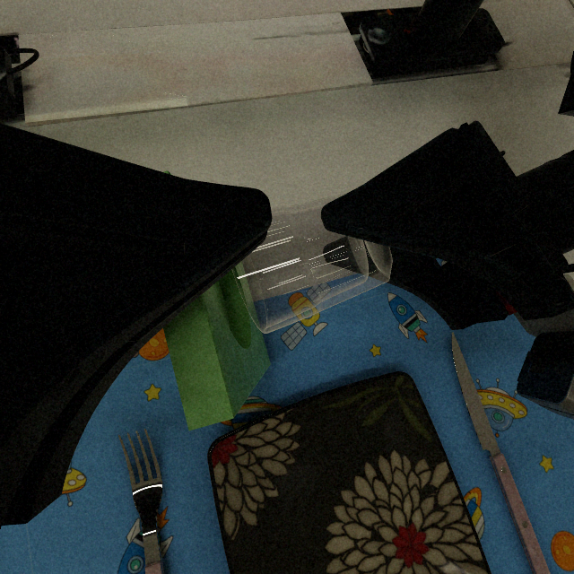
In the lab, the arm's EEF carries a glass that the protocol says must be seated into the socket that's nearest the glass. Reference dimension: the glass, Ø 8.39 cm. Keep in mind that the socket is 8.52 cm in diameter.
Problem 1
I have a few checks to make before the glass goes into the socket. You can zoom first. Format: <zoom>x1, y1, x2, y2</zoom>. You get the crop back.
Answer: <zoom>160, 110, 440, 390</zoom>
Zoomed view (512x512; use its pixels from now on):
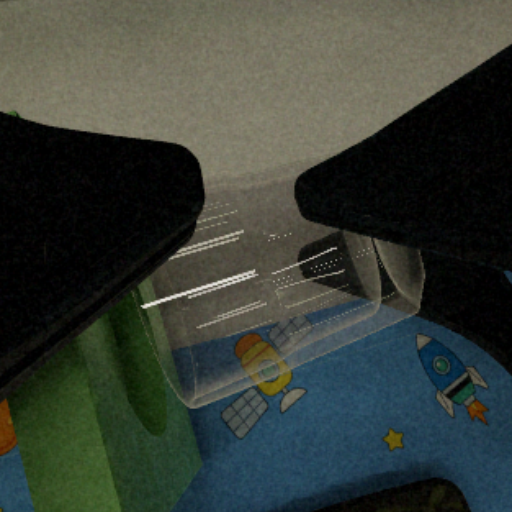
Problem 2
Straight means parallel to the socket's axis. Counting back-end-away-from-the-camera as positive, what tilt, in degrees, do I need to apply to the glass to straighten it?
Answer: 2 degrees
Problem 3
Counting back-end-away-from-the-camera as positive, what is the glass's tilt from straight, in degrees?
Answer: -2 degrees
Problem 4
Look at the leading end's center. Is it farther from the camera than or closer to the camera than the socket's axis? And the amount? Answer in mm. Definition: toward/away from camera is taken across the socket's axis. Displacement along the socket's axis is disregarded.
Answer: Hard to tell from this view: probably between 9 mm closer and 3 mm farther. I'd look again from closer, or from another side.
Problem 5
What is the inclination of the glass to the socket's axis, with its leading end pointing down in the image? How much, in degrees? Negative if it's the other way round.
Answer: 1
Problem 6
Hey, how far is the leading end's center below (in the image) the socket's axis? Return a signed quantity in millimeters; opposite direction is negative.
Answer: -5
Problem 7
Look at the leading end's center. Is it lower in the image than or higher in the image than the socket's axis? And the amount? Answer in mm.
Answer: 5 mm higher
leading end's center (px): [160, 303]
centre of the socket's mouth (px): [131, 327]
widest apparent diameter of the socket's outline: 227 px
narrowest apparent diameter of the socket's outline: 49 px
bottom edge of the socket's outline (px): [163, 432]
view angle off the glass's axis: 80°
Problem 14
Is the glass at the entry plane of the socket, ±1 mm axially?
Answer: no
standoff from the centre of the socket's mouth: 13 mm
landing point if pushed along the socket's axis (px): [127, 313]
